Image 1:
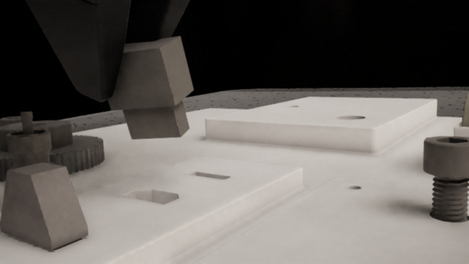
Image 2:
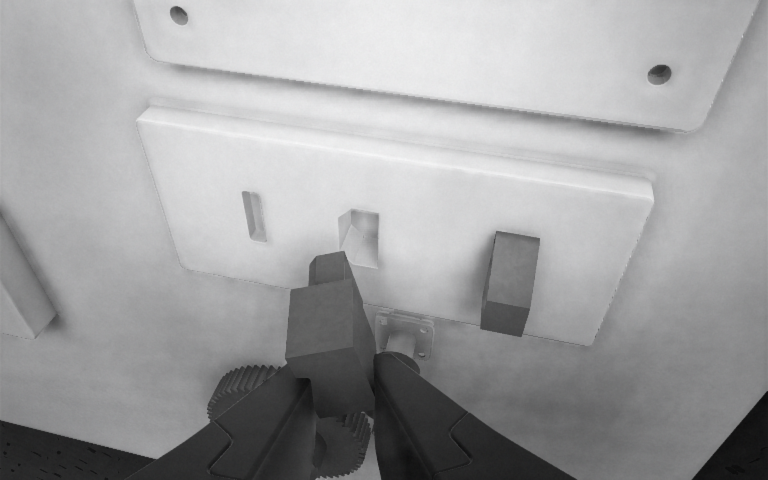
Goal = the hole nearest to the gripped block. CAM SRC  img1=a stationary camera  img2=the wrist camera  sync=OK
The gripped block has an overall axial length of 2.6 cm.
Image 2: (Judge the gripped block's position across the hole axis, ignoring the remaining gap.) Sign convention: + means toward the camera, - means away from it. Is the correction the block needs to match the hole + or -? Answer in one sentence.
The correction is -.
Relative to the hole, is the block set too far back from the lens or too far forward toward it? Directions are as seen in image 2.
Too far forward toward the lens, 6.0 mm.
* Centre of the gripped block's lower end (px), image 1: (162, 132)
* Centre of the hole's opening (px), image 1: (151, 195)
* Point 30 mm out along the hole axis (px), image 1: (145, 98)
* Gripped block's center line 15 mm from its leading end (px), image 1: (148, 84)
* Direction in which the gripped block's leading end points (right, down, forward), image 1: [0.20, 0.90, 0.38]
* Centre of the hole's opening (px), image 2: (359, 239)
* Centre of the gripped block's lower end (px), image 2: (335, 280)
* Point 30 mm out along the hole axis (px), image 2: (322, 333)
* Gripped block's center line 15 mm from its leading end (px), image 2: (335, 336)
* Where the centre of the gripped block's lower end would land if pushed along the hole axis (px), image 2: (360, 220)
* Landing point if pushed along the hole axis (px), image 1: (166, 198)
